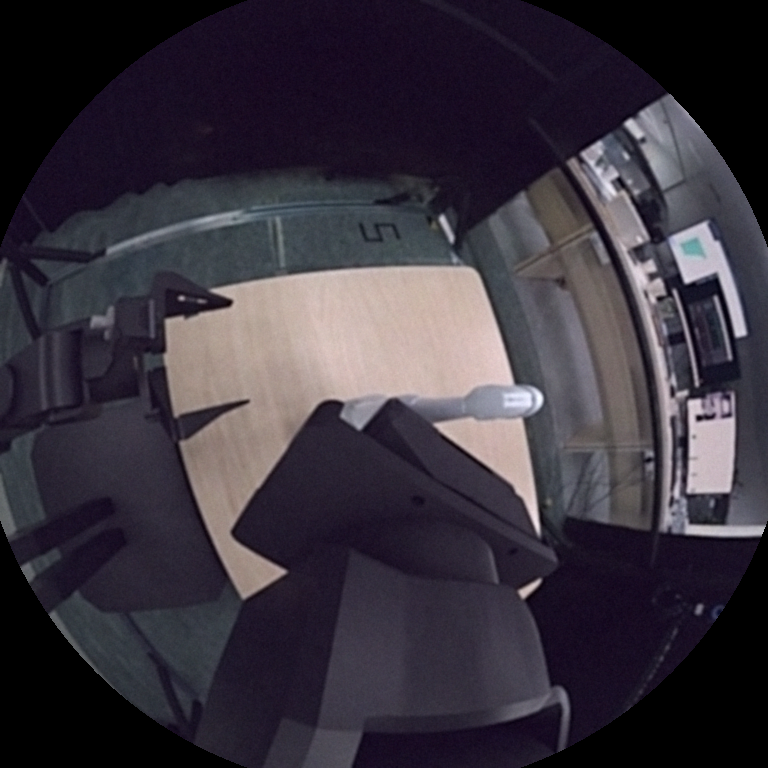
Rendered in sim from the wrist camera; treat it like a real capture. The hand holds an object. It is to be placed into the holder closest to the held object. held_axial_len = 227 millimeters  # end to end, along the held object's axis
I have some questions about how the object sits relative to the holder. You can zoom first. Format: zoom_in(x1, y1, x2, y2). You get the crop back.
zoom_in(300, 360, 410, 470)
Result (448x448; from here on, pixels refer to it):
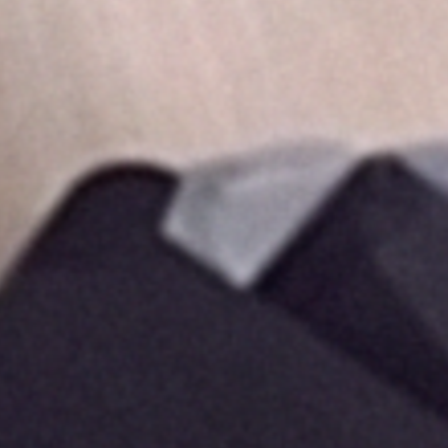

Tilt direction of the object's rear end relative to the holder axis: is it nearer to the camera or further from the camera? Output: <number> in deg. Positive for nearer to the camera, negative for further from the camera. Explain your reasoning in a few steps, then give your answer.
If it were straight, the object would be seen about 19° from end-on
It's seen about 13° from end-on
Its rear end leans 19 - 13 = 6° nearer to the camera, so its leading end points further from the camera
Answer: 6

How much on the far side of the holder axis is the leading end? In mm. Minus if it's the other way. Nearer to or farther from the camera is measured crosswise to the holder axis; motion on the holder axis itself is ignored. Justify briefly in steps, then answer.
Leading end at [259, 229], holder at [265, 229]
Gap along the axis ≈ 2.9 mm
Pushed straight in, it lands at [255, 230]
Its miss has a component of 9.7 px nearer to the camera
Scale that way ≈ 3.68 px/mm
Offset = 9.7 / 3.68 = 2.6 mm
Answer: -2.6

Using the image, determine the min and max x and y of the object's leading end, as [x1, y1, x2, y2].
[212, 182, 305, 277]

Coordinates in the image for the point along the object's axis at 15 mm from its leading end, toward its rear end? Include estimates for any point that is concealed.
[273, 228]

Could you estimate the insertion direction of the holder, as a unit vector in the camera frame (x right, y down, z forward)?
[-0.39, 0.15, 0.91]
